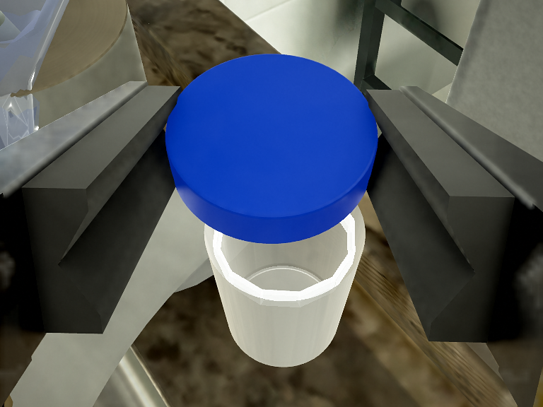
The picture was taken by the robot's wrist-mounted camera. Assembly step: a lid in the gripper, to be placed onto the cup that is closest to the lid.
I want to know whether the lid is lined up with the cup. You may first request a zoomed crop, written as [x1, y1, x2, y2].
[110, 30, 430, 350]
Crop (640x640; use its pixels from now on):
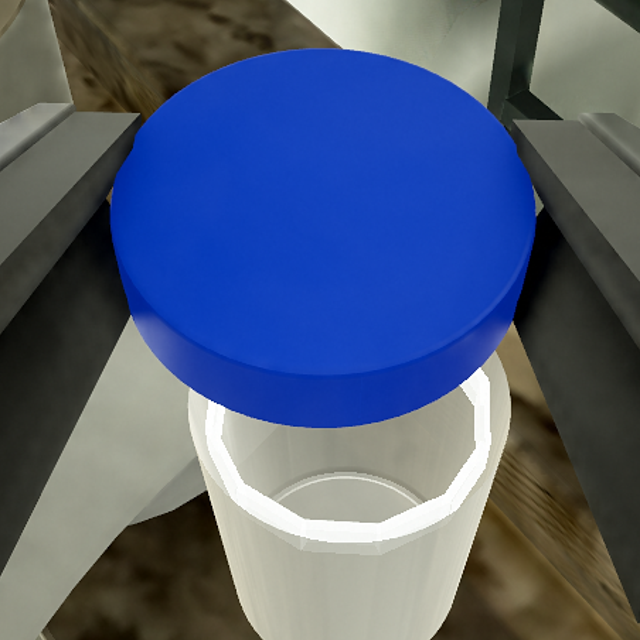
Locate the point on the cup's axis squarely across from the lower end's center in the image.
(352, 253)
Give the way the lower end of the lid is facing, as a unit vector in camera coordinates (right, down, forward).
[-0.01, 0.54, 0.84]
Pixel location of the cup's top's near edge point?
(349, 535)
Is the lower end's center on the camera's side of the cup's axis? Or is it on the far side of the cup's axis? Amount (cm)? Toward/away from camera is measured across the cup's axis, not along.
far side, 0.01 cm
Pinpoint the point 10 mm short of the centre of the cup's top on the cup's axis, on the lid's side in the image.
(349, 362)
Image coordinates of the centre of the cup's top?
(349, 404)
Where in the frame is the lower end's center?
(322, 252)
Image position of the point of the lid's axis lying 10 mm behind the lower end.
(323, 195)
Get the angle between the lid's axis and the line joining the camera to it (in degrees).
37.4°
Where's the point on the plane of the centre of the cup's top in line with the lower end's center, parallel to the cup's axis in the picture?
(324, 403)
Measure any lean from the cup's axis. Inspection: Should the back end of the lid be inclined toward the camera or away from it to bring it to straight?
The back end should be inclined 3.0° away from the camera.
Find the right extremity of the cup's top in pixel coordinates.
(493, 404)
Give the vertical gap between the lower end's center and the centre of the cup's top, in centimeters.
3.19 cm
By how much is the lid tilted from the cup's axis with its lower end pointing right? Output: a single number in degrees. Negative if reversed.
-0.8
